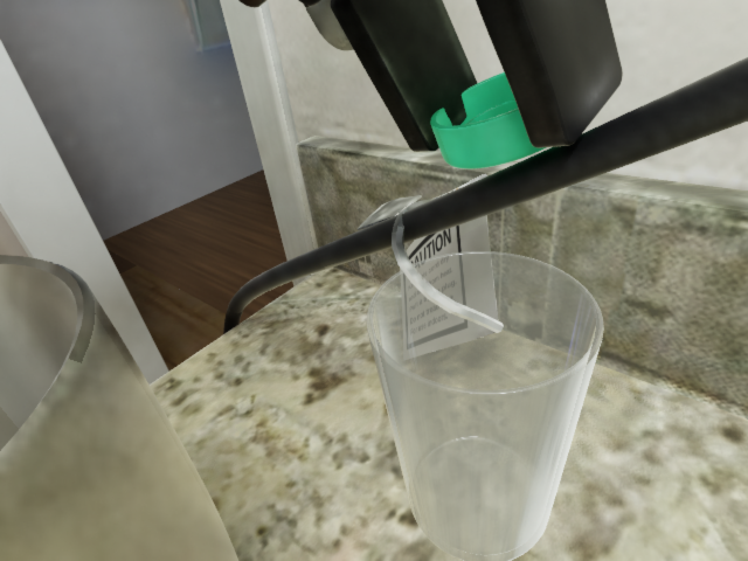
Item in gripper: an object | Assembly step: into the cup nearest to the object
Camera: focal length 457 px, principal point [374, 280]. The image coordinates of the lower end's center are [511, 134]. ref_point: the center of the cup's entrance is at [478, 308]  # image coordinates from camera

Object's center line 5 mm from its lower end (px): [504, 112]
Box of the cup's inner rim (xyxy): [372, 252, 595, 388]
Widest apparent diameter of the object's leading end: 150 px
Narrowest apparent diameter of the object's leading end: 49 px
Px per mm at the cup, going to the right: 4.4
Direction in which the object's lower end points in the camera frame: [0.41, 0.77, 0.50]
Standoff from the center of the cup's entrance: 35.2 mm
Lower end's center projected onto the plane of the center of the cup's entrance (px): [504, 271]
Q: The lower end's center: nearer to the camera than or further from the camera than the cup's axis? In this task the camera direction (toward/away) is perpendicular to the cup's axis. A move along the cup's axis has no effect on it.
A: Further
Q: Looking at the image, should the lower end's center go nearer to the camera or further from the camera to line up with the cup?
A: Nearer
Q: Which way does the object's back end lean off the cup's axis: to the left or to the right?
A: Left
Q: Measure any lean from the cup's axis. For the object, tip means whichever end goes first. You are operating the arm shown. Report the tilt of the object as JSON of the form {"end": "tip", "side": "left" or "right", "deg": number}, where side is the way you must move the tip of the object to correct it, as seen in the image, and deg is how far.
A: {"end": "tip", "side": "left", "deg": 17}
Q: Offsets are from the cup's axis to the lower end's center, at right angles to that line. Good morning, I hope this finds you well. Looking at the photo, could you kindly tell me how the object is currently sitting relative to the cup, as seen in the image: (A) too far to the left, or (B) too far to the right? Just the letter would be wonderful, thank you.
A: B
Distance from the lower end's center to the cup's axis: 16.9 mm
